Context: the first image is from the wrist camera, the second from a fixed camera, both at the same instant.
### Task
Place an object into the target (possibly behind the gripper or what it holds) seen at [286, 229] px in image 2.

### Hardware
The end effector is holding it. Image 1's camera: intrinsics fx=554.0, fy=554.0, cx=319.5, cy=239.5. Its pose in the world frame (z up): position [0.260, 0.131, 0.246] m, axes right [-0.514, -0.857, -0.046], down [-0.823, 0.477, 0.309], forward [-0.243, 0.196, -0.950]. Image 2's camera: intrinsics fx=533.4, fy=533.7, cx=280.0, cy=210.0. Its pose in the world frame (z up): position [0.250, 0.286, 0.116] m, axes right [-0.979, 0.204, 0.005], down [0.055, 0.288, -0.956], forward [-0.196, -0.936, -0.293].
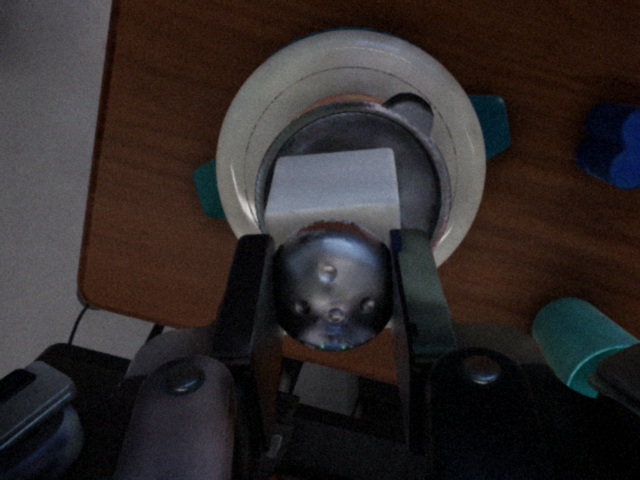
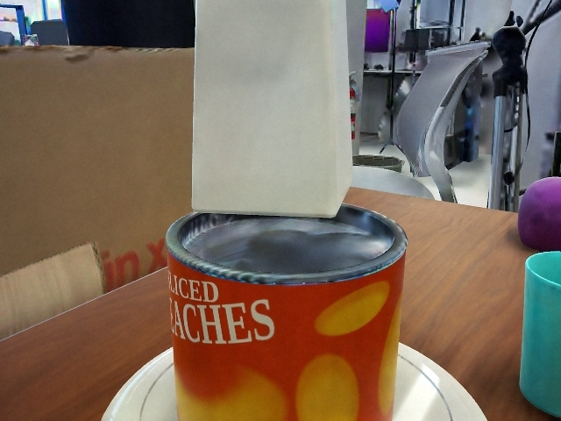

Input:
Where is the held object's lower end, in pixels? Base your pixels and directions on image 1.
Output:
(338, 208)
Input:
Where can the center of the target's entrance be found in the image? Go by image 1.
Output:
(352, 202)
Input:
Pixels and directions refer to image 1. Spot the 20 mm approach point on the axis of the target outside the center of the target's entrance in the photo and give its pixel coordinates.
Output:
(352, 218)
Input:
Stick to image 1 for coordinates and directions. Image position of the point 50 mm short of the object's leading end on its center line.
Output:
(334, 256)
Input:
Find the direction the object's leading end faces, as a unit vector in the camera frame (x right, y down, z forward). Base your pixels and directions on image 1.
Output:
[0.05, -0.27, 0.96]
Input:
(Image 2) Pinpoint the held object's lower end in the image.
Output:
(279, 196)
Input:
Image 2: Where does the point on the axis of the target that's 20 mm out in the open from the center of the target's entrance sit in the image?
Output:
(286, 156)
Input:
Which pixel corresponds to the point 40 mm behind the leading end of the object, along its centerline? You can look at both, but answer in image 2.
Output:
(273, 35)
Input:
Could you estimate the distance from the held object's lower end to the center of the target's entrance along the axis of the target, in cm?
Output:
1.02 cm
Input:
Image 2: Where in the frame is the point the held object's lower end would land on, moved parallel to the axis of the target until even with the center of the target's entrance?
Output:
(278, 233)
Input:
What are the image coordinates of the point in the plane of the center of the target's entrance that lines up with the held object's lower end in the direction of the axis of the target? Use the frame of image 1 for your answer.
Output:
(339, 200)
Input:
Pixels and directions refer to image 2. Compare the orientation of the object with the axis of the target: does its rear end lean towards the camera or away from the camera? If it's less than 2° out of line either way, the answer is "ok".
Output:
ok
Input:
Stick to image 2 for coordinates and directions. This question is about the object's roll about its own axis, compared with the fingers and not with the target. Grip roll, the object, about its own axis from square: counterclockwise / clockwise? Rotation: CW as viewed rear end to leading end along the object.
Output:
counterclockwise
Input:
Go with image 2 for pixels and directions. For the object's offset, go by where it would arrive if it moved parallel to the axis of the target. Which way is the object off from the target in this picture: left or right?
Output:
left
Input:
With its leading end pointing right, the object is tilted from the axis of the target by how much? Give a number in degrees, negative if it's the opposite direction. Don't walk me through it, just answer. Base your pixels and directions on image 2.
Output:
2
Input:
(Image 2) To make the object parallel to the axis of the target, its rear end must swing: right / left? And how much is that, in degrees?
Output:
right, 2°
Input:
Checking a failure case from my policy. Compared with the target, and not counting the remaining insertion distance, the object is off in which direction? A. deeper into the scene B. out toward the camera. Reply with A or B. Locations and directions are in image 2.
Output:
B
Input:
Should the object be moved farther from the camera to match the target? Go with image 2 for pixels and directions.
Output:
Yes
